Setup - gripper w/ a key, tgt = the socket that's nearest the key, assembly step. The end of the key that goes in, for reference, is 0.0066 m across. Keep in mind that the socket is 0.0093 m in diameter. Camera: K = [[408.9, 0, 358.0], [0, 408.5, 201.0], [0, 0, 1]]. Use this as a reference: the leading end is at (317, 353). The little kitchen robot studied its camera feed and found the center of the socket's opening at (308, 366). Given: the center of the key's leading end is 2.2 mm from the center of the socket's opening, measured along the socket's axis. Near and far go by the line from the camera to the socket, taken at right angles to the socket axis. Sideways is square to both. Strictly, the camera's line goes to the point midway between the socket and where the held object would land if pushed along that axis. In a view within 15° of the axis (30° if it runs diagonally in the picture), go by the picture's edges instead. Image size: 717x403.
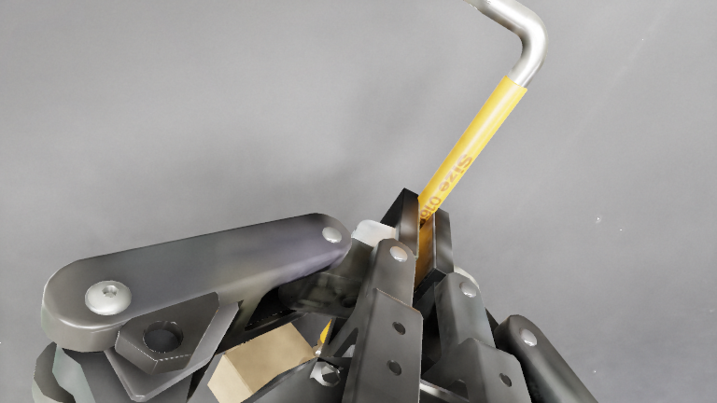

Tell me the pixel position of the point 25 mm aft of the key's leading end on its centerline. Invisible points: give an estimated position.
(341, 321)
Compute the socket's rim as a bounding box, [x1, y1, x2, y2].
[298, 356, 317, 376]
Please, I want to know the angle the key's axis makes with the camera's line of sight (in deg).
40.3
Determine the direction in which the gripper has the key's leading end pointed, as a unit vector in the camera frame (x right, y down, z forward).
[-0.46, 0.74, 0.50]
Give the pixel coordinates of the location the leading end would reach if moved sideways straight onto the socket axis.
(310, 363)
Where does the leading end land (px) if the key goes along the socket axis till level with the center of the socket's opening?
(315, 356)
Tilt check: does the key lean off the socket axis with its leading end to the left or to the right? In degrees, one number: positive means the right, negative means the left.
-0.5
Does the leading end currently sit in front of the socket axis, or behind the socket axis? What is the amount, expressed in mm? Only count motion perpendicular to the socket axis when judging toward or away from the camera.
6.8 mm behind
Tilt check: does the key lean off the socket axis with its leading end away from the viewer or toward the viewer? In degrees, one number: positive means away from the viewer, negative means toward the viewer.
0.4
